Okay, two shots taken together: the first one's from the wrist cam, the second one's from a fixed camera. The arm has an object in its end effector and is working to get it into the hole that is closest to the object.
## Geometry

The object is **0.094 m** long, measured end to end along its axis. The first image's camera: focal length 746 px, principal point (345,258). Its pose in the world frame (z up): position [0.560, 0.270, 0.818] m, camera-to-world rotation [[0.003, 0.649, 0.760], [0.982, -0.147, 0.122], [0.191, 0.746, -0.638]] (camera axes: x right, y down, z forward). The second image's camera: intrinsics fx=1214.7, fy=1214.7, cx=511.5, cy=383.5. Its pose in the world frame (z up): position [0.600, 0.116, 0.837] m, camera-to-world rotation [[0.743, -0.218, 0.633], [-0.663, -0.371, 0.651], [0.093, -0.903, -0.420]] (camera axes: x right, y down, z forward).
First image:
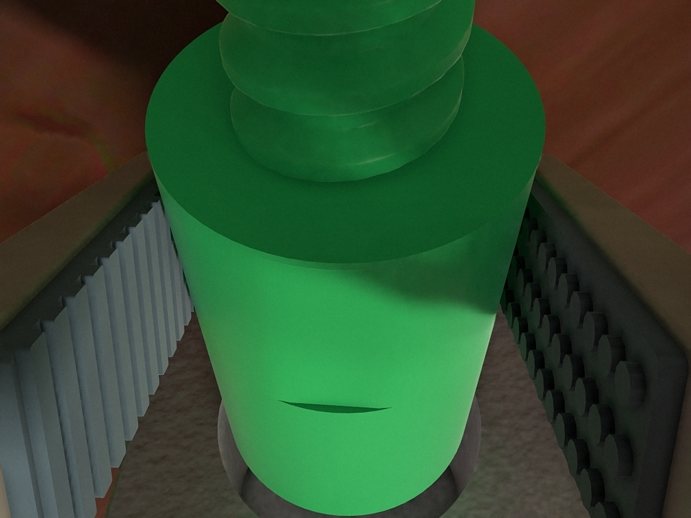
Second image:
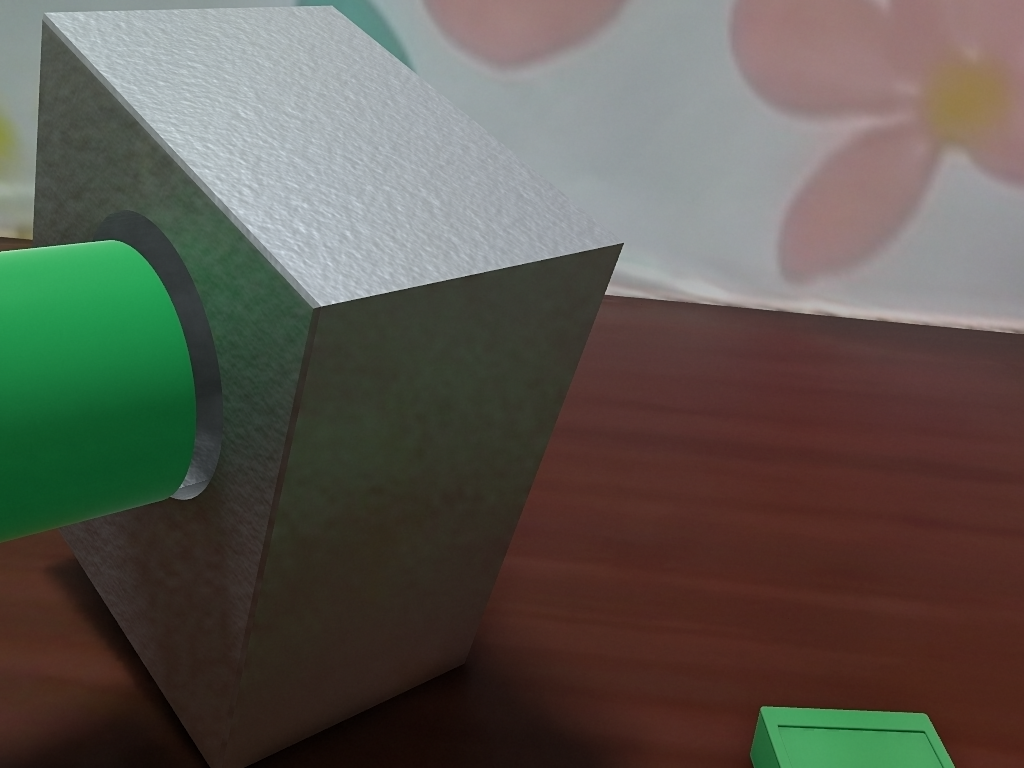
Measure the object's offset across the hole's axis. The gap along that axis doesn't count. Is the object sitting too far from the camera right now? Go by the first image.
Yes
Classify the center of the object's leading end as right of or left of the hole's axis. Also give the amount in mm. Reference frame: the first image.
0 mm
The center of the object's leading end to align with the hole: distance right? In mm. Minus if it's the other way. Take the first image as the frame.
0
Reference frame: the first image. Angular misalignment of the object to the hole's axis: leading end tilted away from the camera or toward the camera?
away
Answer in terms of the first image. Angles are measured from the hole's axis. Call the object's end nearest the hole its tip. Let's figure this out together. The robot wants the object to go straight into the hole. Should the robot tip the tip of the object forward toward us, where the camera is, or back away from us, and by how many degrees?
Forward toward us, 3.0 degrees.
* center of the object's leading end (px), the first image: (347,397)
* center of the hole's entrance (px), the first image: (349,416)
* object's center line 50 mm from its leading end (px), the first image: (346,211)
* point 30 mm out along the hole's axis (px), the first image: (349,317)
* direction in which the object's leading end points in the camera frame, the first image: [0.01, 0.61, 0.79]
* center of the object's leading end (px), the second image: (129,372)
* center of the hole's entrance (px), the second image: (148,357)
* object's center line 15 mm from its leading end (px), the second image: (36,389)
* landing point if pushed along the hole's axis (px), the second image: (148,368)
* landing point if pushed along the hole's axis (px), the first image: (347,406)
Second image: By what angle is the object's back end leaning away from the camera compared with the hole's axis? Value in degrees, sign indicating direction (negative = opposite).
-2.0
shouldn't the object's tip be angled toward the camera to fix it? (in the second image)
yes
